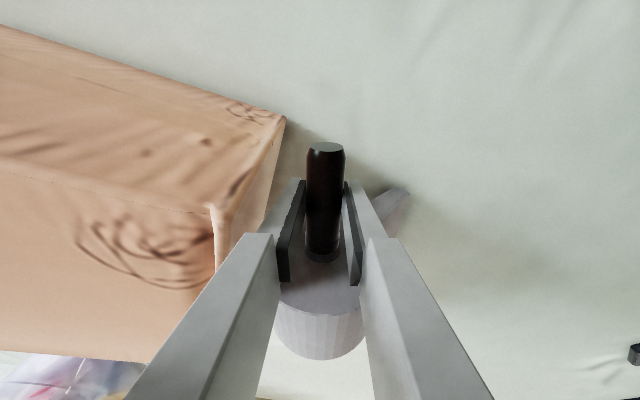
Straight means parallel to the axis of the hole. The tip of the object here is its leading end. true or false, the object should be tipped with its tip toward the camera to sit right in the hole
false
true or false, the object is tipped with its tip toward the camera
true
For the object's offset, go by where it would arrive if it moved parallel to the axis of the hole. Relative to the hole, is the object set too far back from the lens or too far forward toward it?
Too far forward toward the lens, 3.2 mm.
